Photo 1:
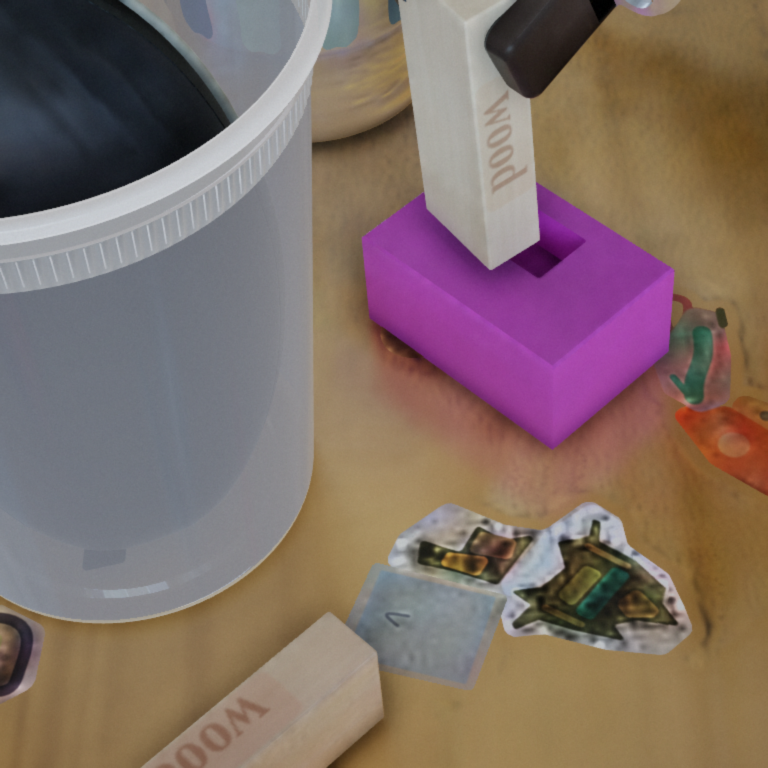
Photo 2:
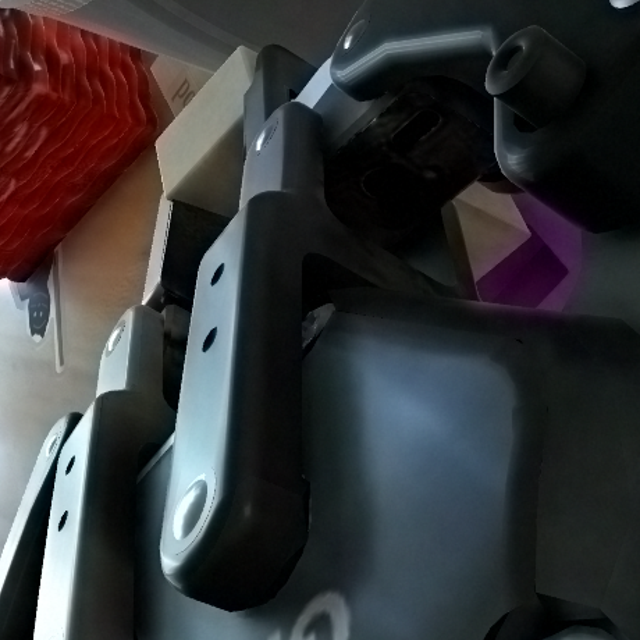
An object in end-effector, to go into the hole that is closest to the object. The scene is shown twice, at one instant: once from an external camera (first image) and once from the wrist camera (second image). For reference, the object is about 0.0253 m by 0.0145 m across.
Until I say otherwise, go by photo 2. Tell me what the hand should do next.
Tilt the object's rear end 4.0° toward the viewer, pivoting on its leading end. Turn it 9.7° anticlockwise, as seen from its rear end. Shift the object 6.9 mm toward the bottom of the picture and 6.8 mm toward the viewer. Then slide it straight in.
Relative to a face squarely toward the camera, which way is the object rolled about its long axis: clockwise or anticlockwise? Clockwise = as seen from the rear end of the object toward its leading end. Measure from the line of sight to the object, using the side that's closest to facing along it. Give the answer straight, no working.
Clockwise
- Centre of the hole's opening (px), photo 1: (520, 231)
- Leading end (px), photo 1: (482, 224)
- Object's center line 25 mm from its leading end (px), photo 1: (474, 149)
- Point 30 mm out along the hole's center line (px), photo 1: (518, 136)
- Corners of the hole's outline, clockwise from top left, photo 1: (453, 222), (501, 186), (587, 240), (538, 278)
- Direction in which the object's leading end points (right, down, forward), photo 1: [0.11, 0.60, 0.79]
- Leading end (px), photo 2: (477, 246)
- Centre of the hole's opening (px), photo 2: (506, 290)
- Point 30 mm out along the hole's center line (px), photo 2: (426, 262)
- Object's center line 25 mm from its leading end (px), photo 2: (403, 213)
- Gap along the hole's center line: 6.9 mm
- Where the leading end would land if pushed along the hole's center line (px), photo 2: (494, 253)
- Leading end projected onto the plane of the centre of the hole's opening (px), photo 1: (483, 245)
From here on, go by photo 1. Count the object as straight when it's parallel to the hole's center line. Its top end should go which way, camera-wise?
Away from the camera.
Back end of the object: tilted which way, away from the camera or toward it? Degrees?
Toward the camera, 3.3°
